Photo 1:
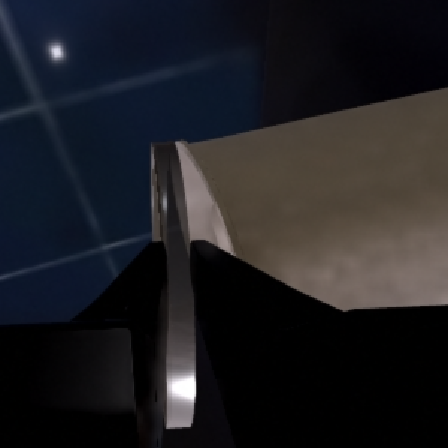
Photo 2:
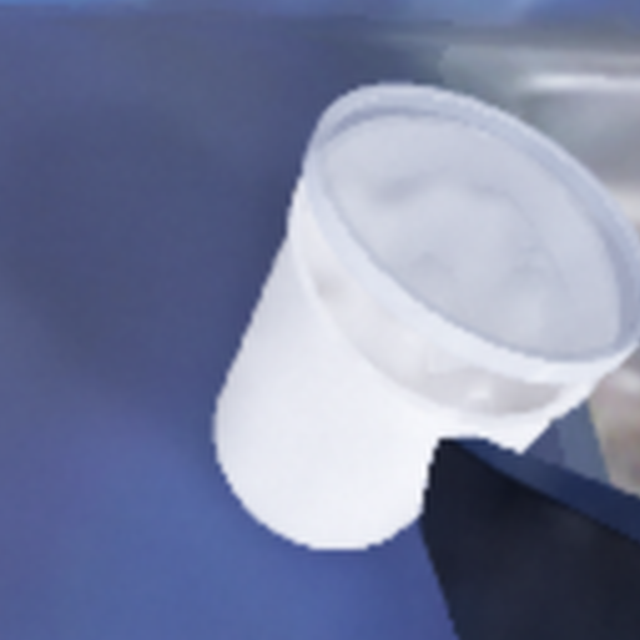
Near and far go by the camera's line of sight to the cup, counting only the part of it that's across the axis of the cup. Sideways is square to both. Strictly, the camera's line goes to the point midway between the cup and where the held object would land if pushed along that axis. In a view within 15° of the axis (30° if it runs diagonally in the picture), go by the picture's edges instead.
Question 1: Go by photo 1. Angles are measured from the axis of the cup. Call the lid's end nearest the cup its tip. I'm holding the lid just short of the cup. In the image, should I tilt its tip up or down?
Up
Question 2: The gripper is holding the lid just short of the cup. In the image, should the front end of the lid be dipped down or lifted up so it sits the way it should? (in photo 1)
up
